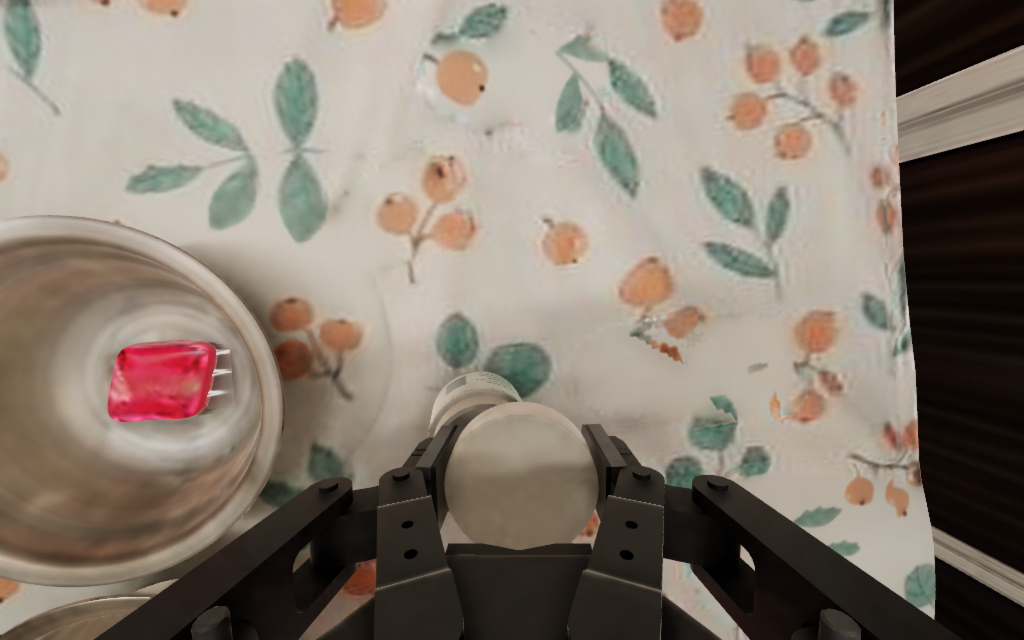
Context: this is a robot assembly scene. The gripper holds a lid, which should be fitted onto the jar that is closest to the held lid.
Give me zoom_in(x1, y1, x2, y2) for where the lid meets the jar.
zoom_in(390, 290, 670, 570)
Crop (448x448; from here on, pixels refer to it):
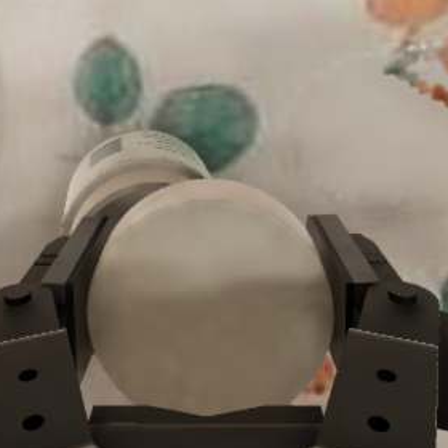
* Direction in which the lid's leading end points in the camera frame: [0.03, -0.12, 0.99]
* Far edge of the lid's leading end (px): (234, 389)

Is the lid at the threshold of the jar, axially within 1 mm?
No
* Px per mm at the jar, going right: 4.0
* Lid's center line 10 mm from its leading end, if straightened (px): (218, 311)
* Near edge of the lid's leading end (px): (184, 180)
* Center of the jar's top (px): (151, 263)
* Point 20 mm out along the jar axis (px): (157, 304)
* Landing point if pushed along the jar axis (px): (197, 250)

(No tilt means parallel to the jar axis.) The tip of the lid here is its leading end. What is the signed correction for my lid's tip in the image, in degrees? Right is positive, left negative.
-10.2°

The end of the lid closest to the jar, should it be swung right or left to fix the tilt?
It should be swung left.
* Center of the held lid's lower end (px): (209, 287)

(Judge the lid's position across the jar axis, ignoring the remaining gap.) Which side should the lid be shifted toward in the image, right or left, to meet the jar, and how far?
Left, 12.3 mm

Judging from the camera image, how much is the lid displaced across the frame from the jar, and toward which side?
12.3 mm toward the right
